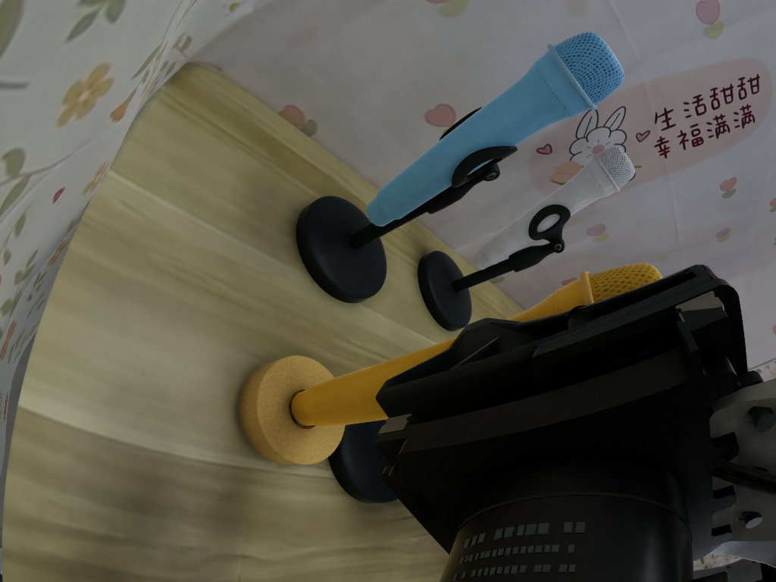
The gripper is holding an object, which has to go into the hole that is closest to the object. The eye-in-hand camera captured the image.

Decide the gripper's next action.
Move the object 1.6 mm farther from the camera. Then slide it straight in.
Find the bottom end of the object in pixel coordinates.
[305, 408]
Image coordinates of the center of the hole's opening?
[305, 409]
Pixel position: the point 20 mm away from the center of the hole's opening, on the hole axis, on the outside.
[323, 406]
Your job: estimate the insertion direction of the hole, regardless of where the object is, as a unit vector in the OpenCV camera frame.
[-0.75, 0.33, 0.58]
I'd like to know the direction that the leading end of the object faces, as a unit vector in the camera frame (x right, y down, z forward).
[-0.75, 0.34, 0.57]
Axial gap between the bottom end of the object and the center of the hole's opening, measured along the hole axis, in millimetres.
1.9 mm
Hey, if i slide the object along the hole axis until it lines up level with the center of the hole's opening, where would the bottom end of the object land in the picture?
[303, 408]
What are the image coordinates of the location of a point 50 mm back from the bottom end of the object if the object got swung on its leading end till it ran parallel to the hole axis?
[353, 399]
